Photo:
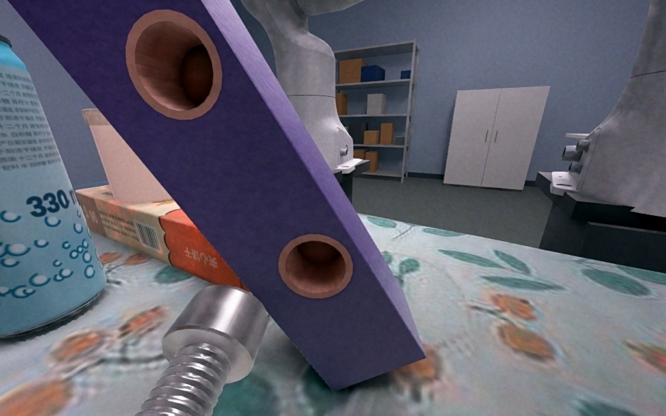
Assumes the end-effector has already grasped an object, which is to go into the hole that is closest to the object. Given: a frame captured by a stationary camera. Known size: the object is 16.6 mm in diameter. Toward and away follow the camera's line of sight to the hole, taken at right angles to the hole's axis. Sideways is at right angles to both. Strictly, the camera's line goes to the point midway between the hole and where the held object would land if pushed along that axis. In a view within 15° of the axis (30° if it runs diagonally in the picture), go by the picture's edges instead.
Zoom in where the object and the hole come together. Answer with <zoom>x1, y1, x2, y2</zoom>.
<zoom>90, 46, 460, 416</zoom>
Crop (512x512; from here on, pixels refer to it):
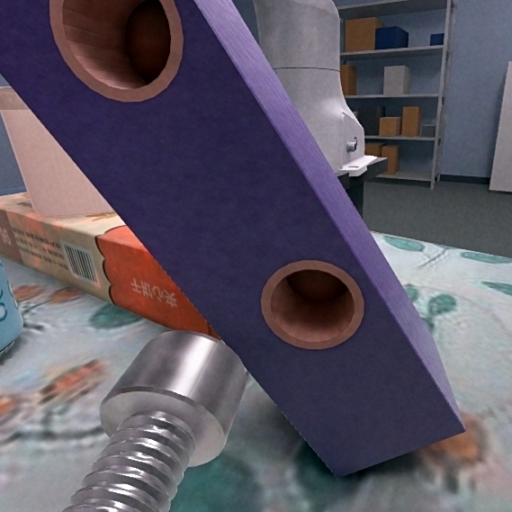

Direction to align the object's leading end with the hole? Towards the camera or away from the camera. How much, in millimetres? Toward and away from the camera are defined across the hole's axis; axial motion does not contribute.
away, 2 mm

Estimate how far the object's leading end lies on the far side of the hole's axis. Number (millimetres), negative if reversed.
-2

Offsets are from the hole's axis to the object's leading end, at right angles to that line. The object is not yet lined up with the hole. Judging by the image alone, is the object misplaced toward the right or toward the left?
Toward the left

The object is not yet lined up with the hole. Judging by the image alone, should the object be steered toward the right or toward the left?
Toward the right

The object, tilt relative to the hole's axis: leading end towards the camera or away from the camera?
towards

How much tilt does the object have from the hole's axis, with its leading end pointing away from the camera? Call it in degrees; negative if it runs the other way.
-6.9

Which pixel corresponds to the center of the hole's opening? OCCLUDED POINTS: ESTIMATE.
(312, 307)

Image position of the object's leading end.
(196, 367)

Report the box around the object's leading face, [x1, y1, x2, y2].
[143, 327, 248, 402]

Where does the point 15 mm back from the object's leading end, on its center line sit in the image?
(138, 473)

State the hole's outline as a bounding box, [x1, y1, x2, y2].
[270, 269, 354, 341]

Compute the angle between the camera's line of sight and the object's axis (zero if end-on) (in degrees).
54.8 degrees

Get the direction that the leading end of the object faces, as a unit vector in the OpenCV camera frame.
[0.07, -0.44, 0.89]

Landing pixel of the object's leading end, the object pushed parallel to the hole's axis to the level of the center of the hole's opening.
(249, 278)

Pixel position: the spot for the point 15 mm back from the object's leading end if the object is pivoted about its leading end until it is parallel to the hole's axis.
(138, 463)
